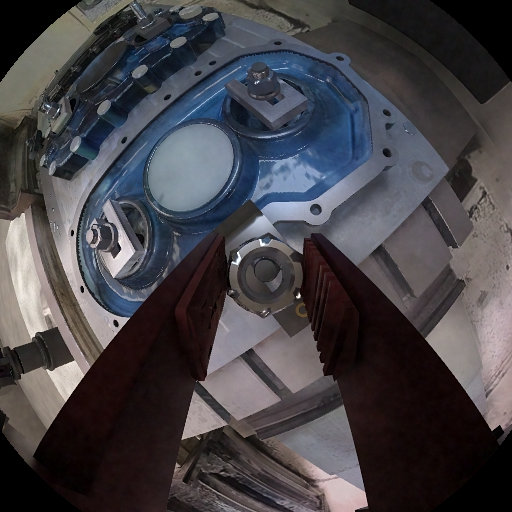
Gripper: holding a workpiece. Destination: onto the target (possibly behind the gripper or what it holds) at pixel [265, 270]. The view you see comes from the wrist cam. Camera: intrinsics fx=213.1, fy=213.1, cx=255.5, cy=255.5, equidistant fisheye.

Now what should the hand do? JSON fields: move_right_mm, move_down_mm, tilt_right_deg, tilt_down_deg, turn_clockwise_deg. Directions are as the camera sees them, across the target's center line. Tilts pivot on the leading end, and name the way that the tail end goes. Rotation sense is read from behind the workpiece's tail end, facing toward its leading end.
{"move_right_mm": -3.9, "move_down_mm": 0.7, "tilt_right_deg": -9, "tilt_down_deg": 6, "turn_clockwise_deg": 0}
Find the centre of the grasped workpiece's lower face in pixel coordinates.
x=264, y=275
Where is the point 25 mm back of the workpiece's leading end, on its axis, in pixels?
x=266, y=275
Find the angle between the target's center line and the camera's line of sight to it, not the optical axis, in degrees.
8°
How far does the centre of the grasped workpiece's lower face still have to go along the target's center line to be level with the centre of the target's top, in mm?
Hard to tell from nearly end-on: roughly 32 to 45 mm. A side view would help.
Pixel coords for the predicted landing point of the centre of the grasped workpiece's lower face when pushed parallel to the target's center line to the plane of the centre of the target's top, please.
x=271, y=269
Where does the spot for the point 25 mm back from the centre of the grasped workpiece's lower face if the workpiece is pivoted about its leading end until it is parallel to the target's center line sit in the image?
x=253, y=284
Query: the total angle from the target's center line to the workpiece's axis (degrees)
11°
